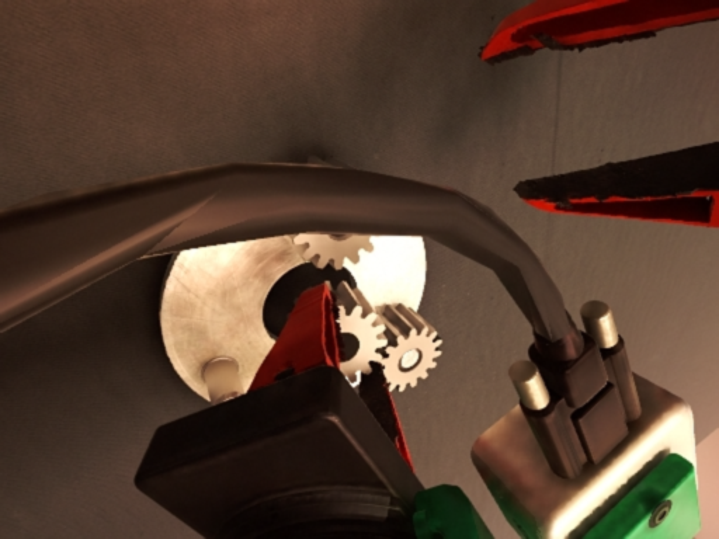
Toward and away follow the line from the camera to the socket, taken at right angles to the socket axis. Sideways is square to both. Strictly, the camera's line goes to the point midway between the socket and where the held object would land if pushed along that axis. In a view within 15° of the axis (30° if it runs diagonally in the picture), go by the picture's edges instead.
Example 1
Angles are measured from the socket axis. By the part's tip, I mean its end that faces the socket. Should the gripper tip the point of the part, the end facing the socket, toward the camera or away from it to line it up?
Toward the camera
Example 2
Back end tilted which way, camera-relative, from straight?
Toward the camera.
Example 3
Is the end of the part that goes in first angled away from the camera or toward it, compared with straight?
away
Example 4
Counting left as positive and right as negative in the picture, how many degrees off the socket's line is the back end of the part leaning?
6°
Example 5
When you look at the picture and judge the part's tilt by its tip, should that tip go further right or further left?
The tip should go further left.
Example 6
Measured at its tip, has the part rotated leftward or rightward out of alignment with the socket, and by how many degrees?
Rightward, 6°
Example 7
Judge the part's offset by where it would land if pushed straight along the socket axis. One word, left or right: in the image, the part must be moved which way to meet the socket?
left
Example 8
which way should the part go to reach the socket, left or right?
left
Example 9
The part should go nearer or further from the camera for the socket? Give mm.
Nearer, 5 mm.
